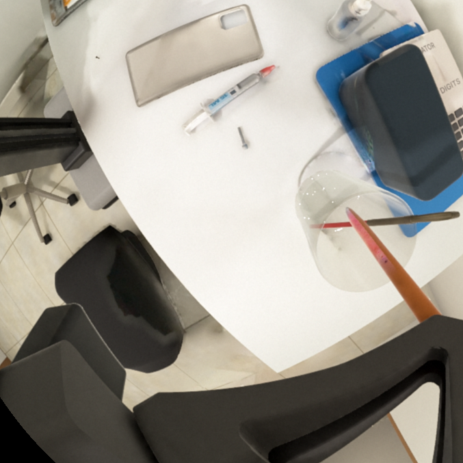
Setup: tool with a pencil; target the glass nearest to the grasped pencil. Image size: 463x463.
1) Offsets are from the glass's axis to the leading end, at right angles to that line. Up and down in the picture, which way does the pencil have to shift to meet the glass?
Down
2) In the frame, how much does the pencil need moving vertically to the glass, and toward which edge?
29.9 mm, toward the bottom edge
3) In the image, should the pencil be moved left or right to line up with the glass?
Right
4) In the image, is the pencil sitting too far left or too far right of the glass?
Left
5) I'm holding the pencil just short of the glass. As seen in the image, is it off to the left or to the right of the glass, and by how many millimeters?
To the left, 18.2 mm
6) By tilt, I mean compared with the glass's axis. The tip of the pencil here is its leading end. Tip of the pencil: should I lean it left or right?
Left.
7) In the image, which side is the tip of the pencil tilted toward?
Right
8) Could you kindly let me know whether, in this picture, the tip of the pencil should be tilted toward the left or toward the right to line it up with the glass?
The tip should be tilted toward the left.
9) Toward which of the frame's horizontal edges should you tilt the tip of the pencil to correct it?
Toward the bottom edge
